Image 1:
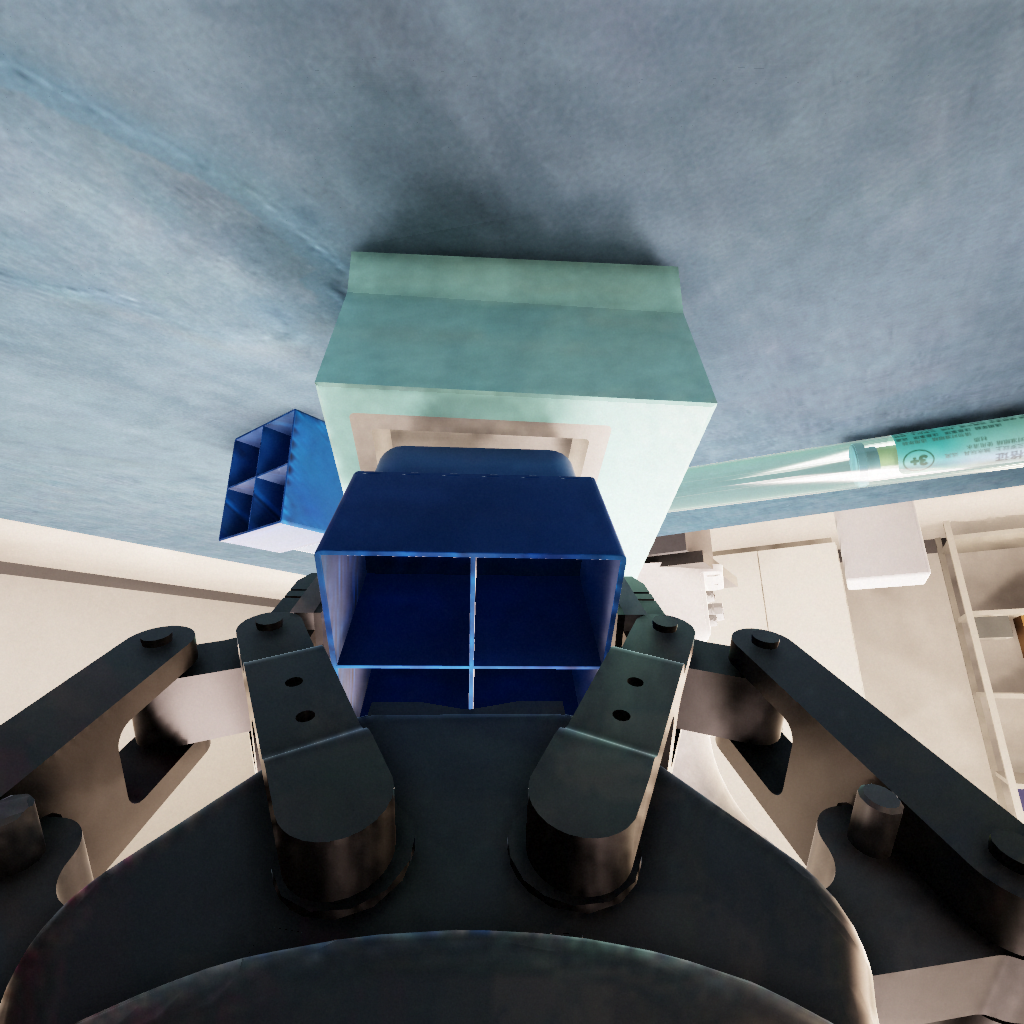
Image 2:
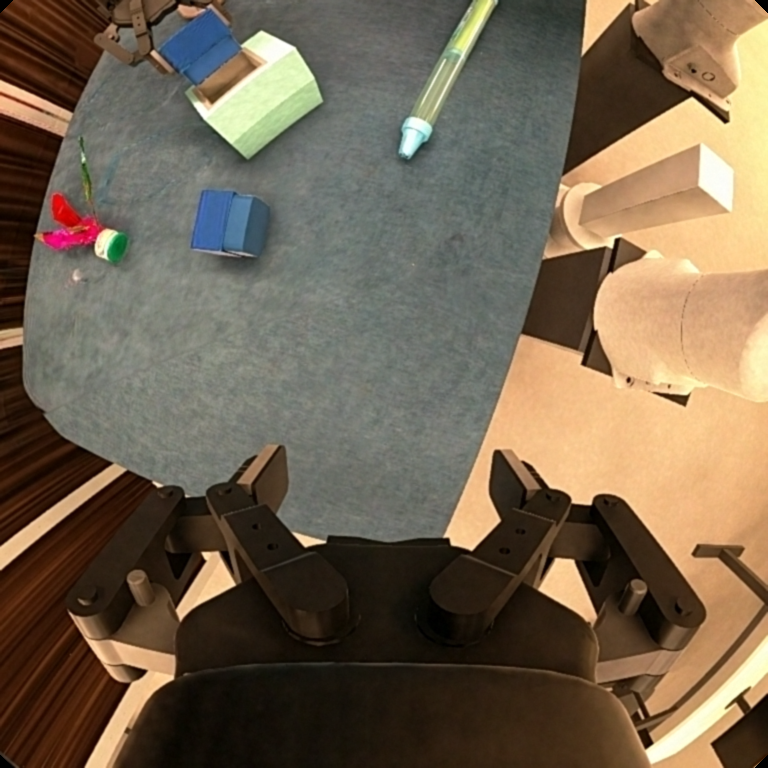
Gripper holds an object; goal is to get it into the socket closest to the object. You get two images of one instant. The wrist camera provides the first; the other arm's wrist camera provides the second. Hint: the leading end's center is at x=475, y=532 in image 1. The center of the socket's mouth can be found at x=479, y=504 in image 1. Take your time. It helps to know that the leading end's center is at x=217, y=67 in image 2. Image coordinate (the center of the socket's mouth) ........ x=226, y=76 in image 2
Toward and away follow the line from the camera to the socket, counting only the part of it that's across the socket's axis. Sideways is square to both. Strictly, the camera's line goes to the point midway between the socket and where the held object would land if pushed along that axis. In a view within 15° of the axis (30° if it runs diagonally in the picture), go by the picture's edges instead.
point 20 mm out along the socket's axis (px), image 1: x=477, y=551
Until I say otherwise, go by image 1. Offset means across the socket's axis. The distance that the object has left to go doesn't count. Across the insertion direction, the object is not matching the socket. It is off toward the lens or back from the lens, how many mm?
Toward the lens, 3.2 mm.
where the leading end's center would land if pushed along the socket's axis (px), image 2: x=225, y=75
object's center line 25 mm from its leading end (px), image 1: x=474, y=578
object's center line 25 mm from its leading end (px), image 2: x=203, y=52
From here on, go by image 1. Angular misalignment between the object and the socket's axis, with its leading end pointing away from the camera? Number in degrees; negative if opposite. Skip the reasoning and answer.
+21
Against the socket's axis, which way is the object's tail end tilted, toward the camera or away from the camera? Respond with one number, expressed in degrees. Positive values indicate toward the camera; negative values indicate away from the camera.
+21
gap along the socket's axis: 14.9 mm
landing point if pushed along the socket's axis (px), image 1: x=477, y=498
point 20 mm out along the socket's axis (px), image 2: x=216, y=64
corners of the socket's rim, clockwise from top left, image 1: x=371, y=428, x=589, y=439, x=560, y=560, x=393, y=554
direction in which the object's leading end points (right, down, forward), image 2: [0.44, 0.36, 0.82]
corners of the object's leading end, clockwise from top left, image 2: x=195, y=85, x=237, y=51, x=244, y=48, x=195, y=87
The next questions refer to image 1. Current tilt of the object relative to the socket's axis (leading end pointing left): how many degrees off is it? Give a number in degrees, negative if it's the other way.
0
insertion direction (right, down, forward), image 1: [0.00, -0.77, 0.63]
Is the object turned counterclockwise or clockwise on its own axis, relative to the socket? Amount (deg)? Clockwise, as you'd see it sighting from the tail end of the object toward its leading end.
1° counterclockwise
